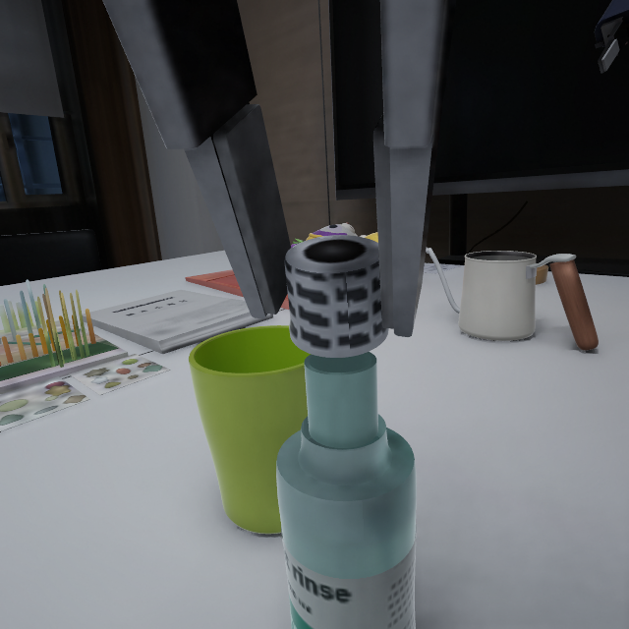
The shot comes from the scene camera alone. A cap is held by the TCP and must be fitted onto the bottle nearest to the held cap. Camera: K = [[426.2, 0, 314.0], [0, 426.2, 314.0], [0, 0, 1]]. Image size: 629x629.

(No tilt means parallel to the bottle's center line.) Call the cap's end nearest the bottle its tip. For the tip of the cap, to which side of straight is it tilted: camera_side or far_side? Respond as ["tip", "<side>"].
["tip", "far_side"]
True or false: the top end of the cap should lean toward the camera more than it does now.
False
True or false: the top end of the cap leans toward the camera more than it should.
True
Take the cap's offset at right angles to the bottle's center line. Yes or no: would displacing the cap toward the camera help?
Yes
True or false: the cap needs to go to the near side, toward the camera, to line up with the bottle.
True
